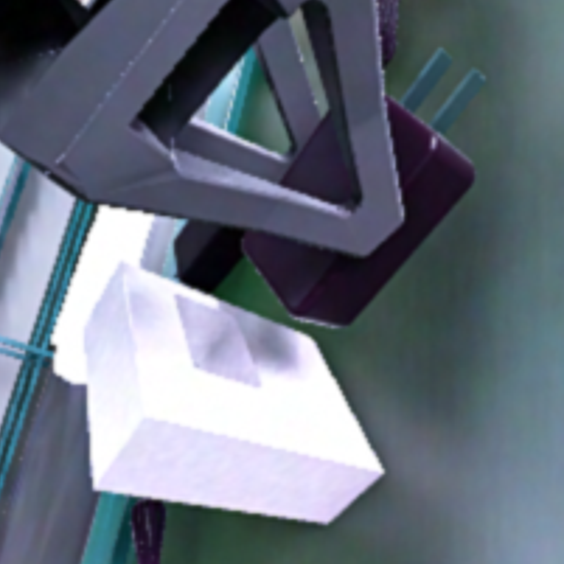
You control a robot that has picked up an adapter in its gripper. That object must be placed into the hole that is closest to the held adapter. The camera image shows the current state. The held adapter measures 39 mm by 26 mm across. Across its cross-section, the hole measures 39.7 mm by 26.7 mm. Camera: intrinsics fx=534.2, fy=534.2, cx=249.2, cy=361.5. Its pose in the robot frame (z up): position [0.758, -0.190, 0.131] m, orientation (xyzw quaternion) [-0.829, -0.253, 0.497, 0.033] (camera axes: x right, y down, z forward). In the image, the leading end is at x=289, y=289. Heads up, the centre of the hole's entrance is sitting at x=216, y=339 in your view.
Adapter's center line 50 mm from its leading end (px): x=394, y=153
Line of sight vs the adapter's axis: 71 deg
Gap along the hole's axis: 27.4 mm
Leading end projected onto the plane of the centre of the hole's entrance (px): x=242, y=350
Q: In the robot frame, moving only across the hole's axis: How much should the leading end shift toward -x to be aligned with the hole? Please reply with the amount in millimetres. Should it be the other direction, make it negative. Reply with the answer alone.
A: +0.3
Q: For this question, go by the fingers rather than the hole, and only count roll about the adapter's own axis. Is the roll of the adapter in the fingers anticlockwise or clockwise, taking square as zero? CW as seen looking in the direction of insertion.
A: Anticlockwise
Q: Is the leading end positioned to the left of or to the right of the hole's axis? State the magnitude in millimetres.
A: Right, 9.2 mm
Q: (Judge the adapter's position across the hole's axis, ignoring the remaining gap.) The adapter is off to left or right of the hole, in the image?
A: Right
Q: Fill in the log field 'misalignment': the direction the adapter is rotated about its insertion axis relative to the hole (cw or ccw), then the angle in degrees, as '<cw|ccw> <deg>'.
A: ccw 14
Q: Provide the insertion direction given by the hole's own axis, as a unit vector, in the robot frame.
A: [-0.32, -0.95, 0.00]
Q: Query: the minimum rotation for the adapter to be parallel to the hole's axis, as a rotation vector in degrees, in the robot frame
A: [0, 0, 1]
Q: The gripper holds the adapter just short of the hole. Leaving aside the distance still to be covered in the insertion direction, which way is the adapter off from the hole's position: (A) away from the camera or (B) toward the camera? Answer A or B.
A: A
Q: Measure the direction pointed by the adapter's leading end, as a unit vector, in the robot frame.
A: [-0.33, -0.94, 0.00]
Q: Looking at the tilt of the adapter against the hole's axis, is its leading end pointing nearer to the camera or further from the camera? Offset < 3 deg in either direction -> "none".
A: none
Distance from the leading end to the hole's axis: 10.5 mm
